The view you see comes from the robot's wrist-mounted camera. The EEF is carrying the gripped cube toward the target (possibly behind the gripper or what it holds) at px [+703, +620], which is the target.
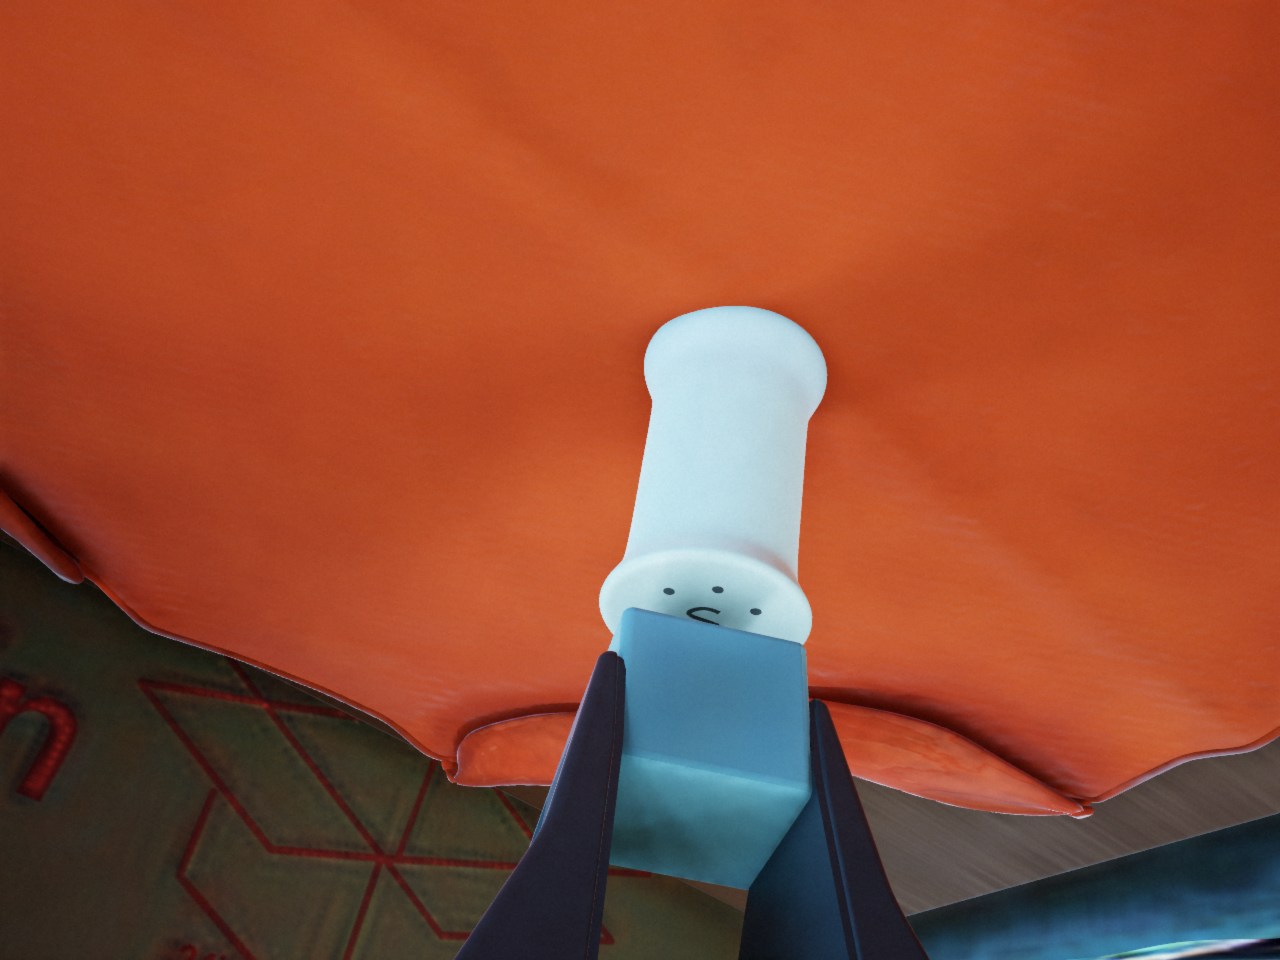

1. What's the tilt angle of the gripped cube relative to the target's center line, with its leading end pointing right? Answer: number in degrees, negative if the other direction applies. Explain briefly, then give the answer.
Leading end at [691, 676]
20 mm back along its center line: [687, 808]
If it were straight, that would be at [673, 817]
The difference has a component of 13.4 px right
At about 8.34 px/mm, that's 13.4 / 8.34 = 1.6 mm
Its rear end leans asin(1.6 / 20) = 5° that way, so its leading end points left
Answer: -5

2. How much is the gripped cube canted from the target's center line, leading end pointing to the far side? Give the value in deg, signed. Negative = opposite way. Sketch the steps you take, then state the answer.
If it were straight, the gripped cube would be seen about 59° from end-on
It's seen about 51° from end-on
Its rear end leans 59 - 51 = 8° to the near side, so its leading end points to the far side
Answer: +8

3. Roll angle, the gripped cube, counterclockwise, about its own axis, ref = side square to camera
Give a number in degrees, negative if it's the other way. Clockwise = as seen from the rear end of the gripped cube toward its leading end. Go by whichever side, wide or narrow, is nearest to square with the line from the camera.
-15

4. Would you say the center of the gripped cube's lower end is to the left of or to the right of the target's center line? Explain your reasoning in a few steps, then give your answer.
Leading end at [691, 676], target at [703, 620]
Gap along the axis ≈ 10.2 mm
Pushed straight on, it lands at [700, 611]
Its miss has a component of 4.5 px left
Scale that way ≈ 7.36 px/mm
Offset = 4.5 / 7.36 = 0.6 mm
Answer: left

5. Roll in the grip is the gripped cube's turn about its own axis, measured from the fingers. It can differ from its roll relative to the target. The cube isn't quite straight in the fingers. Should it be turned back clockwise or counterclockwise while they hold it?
It should be turned back clockwise, 2 degrees.

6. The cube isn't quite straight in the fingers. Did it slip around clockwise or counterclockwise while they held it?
It slipped around counterclockwise, 2 degrees.

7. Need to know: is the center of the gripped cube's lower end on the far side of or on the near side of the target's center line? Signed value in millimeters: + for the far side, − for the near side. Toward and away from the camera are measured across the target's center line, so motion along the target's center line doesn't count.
-2.0
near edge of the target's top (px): [712, 556]
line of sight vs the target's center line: 56 degrees
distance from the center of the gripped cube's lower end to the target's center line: 2.1 mm
